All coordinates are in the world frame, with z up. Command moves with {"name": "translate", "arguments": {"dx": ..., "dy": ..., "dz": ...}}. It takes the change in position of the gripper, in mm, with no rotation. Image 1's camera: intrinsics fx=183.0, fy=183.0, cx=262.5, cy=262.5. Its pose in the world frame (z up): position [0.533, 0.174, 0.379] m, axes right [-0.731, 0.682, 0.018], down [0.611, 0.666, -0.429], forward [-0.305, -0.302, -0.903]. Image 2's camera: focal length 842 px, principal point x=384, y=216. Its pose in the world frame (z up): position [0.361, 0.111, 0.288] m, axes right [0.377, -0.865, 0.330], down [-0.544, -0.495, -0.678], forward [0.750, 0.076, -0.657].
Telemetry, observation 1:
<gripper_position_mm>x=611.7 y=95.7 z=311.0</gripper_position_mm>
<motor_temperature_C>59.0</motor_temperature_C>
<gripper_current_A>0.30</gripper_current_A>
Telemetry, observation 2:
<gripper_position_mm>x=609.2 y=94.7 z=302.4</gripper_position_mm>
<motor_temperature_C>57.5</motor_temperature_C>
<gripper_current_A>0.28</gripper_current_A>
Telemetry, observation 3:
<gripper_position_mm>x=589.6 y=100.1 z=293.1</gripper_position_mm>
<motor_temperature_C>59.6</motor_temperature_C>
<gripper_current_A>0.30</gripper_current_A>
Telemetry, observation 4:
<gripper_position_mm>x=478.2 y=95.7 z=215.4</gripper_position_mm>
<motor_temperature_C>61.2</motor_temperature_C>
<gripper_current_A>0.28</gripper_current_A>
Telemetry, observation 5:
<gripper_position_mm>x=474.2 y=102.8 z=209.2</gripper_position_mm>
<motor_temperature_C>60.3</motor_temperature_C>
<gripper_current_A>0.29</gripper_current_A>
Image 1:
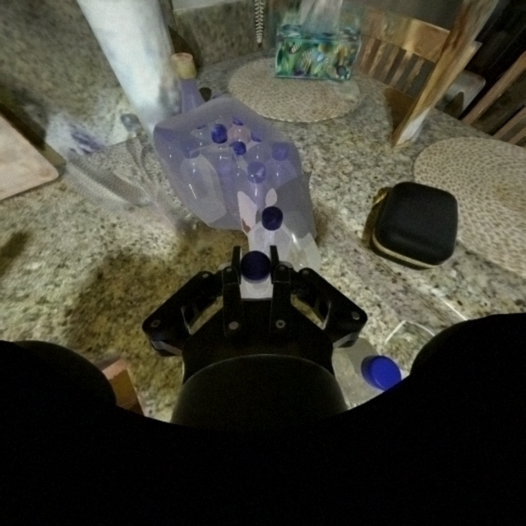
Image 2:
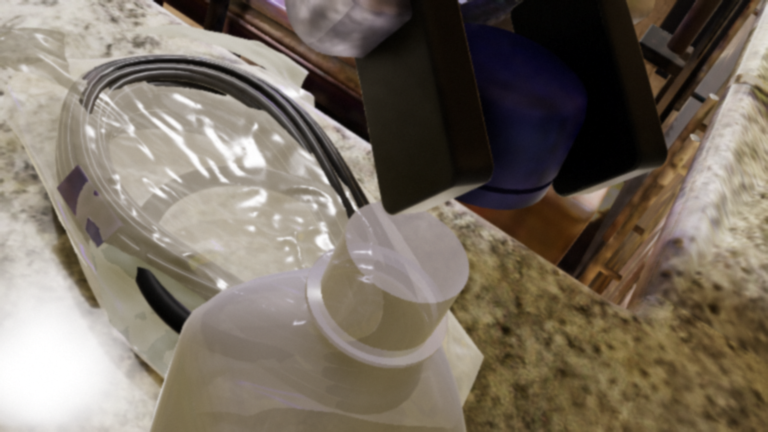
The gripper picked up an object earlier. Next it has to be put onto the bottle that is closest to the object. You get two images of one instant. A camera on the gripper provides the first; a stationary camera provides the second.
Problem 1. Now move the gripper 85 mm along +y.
{"name": "translate", "arguments": {"dx": 0.0, "dy": 85.0, "dz": 0.0}}
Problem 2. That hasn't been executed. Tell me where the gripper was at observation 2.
x=609.2 y=94.7 z=302.4
